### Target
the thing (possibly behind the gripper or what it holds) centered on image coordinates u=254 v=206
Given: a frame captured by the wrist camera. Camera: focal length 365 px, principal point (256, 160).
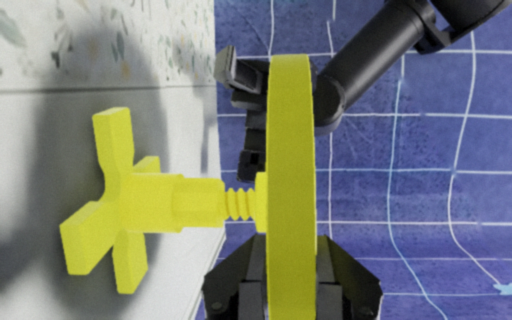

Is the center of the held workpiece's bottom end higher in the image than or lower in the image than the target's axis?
higher
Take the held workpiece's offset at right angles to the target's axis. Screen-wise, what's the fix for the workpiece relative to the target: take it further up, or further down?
Take it further down on the screen.
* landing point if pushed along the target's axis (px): (255, 201)
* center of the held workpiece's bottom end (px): (257, 201)
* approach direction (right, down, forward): [-1.00, -0.01, 0.07]
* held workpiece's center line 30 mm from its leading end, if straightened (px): (301, 202)
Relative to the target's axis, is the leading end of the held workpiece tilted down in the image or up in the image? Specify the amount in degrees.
down, 0.8°
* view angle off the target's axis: 85.9°
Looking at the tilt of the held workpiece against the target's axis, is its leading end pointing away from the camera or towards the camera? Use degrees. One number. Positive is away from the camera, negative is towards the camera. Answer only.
1.9
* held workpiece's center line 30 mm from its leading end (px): (301, 201)
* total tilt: 2.0°
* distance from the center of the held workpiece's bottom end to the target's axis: 3.4 mm
